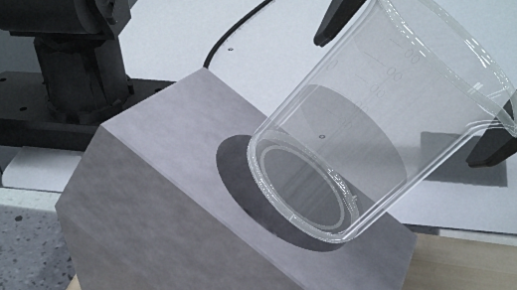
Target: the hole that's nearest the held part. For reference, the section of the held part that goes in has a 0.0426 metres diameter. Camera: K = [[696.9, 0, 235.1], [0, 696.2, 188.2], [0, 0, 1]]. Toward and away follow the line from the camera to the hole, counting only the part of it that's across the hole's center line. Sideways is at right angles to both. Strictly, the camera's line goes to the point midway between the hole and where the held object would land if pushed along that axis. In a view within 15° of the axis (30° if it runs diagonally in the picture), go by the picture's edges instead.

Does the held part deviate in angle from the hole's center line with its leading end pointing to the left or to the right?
left
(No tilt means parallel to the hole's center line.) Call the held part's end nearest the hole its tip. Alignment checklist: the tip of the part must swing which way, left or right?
right
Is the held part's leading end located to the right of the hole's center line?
yes
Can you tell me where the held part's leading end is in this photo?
(301, 188)
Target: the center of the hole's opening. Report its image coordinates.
(284, 190)
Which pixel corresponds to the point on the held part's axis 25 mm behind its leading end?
(358, 132)
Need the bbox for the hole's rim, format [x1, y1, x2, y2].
[216, 134, 349, 251]
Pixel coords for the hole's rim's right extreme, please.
(347, 240)
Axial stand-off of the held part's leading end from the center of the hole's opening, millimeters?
3.4 mm
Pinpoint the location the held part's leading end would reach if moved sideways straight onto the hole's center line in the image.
(291, 182)
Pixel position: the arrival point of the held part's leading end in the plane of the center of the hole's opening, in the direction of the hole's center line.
(294, 196)
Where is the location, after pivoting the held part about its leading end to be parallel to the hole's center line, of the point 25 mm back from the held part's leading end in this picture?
(351, 126)
